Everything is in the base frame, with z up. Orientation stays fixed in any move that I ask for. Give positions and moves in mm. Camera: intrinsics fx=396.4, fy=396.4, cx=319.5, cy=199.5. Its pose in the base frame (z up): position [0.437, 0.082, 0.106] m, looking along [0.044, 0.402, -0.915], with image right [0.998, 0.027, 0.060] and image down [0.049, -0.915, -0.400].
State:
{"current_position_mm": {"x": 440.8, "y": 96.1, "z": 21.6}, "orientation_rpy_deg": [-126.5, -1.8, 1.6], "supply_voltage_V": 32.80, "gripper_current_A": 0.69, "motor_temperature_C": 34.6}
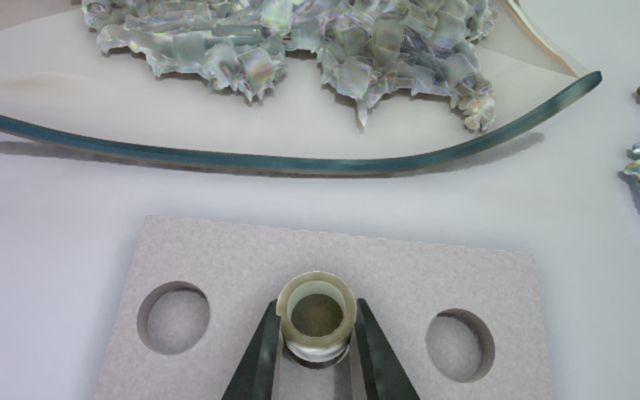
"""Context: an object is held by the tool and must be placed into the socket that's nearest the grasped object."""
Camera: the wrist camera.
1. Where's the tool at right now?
{"x": 440.8, "y": 96.1, "z": 21.6}
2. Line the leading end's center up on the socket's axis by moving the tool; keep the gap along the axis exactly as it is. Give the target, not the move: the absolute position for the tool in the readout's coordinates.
{"x": 441.0, "y": 95.9, "z": 21.6}
